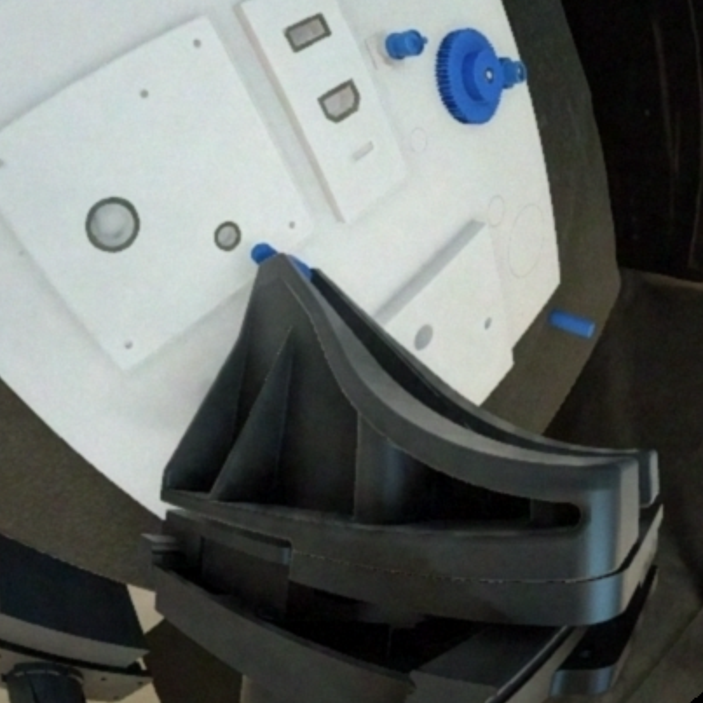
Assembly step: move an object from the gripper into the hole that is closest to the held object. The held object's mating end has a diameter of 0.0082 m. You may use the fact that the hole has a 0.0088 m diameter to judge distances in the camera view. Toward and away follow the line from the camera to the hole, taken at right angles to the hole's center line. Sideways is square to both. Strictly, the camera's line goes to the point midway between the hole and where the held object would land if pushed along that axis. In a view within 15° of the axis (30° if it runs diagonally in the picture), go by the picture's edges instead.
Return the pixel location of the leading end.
(260, 252)

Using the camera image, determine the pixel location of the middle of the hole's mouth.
(227, 236)

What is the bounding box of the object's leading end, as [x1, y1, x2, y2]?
[250, 242, 270, 262]

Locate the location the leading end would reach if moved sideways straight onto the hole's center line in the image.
(254, 249)

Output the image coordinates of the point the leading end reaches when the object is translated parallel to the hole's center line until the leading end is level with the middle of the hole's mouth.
(233, 238)

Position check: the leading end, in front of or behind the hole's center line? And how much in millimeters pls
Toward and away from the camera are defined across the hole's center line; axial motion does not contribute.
behind, 3.0 mm

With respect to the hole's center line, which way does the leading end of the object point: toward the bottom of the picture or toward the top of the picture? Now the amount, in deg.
Unclear from this view: probably between 31.0 degrees up and 1.0 degrees up. I'd look again from closer, or from another side.

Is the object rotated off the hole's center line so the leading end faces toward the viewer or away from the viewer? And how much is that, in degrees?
Unclear from this view: probably between 5.0 degrees toward and 28.0 degrees away. I'd look again from closer, or from another side.

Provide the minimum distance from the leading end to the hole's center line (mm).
3.0 mm
